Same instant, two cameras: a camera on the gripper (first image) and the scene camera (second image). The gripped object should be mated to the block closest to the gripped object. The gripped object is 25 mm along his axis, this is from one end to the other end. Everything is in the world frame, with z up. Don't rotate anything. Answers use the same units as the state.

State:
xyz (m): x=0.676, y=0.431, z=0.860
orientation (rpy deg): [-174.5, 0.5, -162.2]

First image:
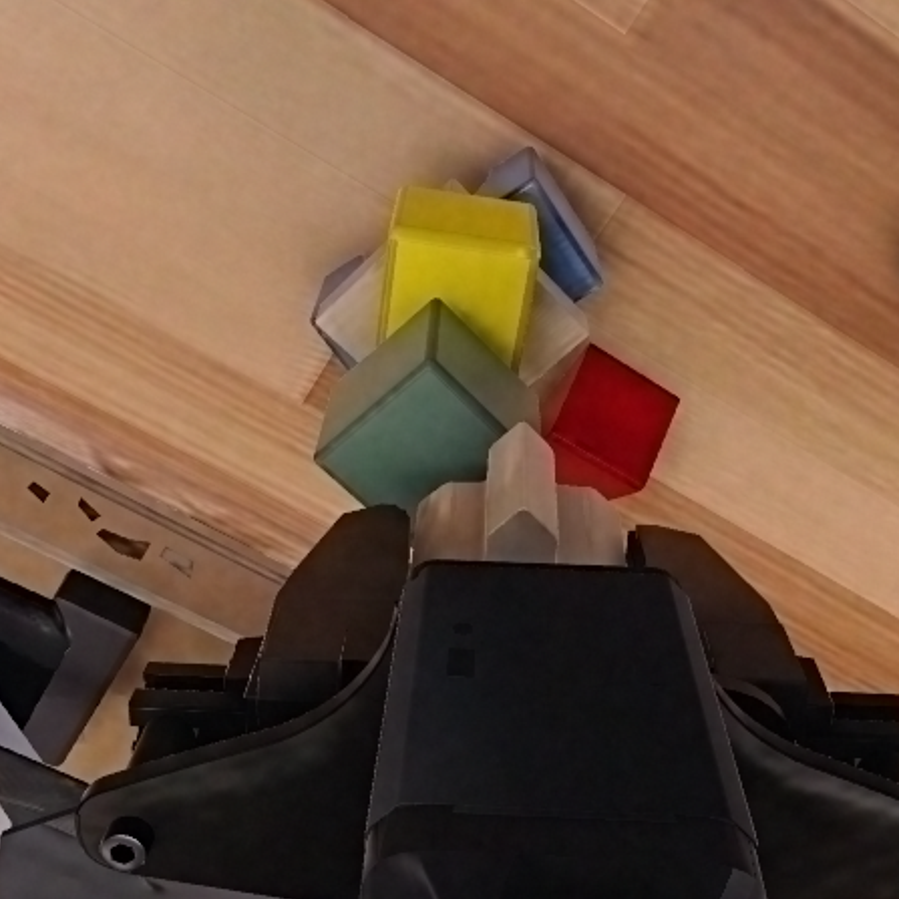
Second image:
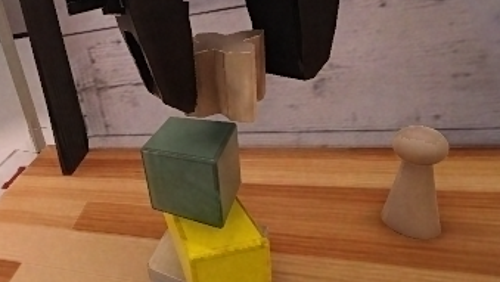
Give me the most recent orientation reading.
[-174.5, 0.5, -162.2]
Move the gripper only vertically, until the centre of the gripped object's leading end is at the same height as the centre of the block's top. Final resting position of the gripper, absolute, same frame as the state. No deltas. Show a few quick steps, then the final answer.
Now at x=0.676, y=0.431, z=0.860
Move by x=0.000, y=0.000, z=-0.009
x: 0.676 + 0.000 = 0.676
y: 0.431 + 0.000 = 0.431
z: 0.860 - 0.009 = 0.851
Final answer: x=0.676, y=0.431, z=0.851
